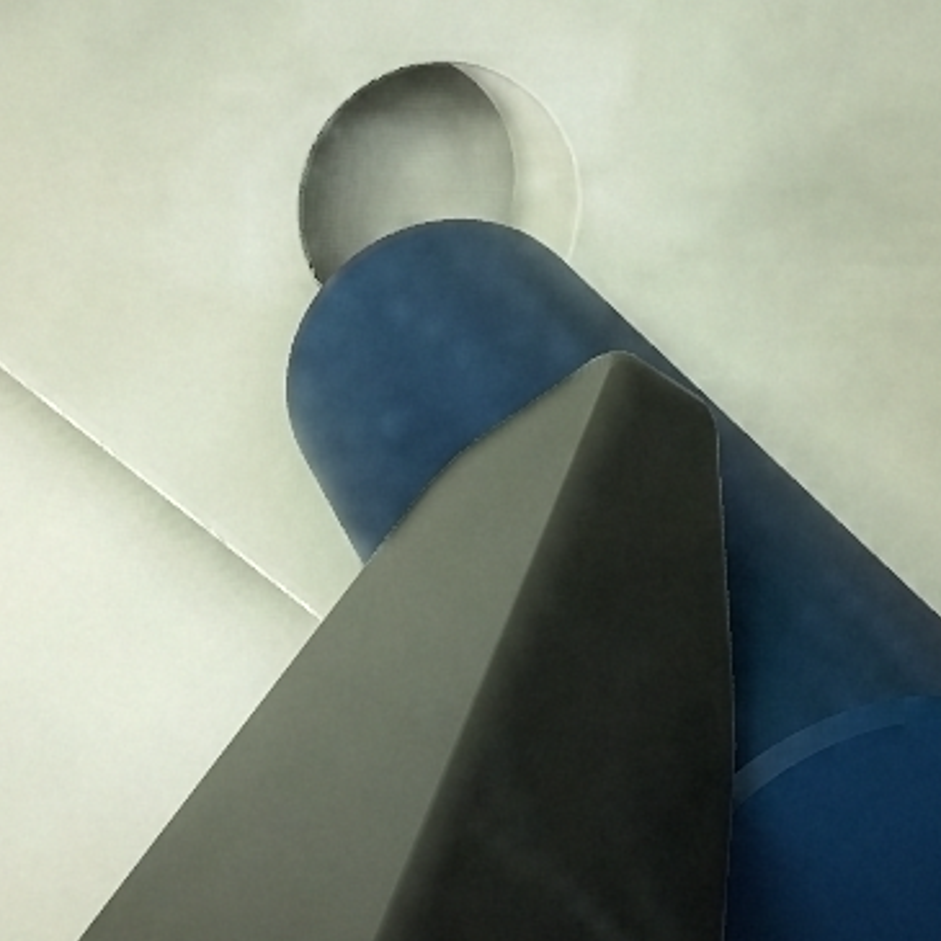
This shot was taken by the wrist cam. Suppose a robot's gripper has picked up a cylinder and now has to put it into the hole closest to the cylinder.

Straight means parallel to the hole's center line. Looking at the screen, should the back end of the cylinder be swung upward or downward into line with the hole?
upward
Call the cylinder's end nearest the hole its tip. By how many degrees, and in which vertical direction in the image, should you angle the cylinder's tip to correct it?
8° down
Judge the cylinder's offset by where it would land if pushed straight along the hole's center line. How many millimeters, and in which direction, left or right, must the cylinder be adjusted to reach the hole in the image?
5 mm, right
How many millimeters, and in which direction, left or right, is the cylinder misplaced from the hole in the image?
5 mm, left
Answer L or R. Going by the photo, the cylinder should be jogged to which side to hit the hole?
R
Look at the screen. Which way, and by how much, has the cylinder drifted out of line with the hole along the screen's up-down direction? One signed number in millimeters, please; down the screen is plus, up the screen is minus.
+5 mm
